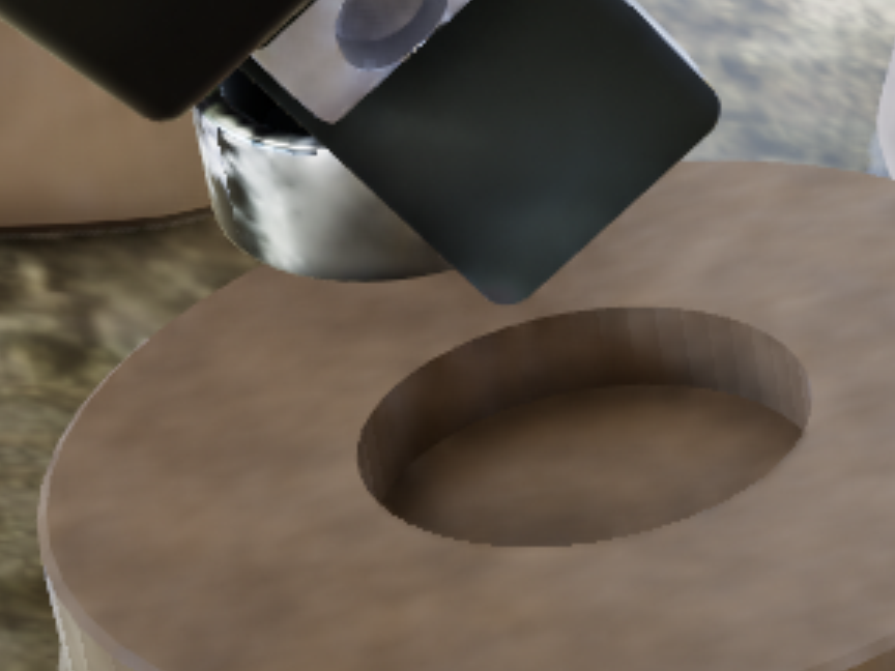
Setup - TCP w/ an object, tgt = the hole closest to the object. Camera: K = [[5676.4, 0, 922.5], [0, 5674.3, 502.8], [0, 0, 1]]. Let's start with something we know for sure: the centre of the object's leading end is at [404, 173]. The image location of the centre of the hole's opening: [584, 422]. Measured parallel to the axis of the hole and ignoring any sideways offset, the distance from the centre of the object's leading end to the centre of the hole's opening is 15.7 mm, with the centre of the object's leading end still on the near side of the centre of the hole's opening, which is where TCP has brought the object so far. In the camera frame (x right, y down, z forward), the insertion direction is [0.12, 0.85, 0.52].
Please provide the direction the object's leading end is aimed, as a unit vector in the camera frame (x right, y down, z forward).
[0.10, 0.79, 0.60]
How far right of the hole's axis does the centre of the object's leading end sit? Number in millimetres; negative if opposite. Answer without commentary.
-10
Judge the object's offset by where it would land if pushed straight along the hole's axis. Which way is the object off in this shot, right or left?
It's off to the left.
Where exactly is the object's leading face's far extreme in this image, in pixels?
[387, 72]
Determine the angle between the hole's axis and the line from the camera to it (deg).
60
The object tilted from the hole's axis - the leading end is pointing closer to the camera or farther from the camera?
farther
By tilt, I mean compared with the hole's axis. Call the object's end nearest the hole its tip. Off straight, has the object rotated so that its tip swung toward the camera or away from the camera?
Away from the camera
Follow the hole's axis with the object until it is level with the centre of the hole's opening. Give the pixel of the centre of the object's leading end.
[438, 358]
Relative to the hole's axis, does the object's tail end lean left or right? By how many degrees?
0°
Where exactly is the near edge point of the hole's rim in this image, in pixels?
[608, 540]
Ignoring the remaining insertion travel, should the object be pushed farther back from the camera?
No.
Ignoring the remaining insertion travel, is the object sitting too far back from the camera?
Yes.
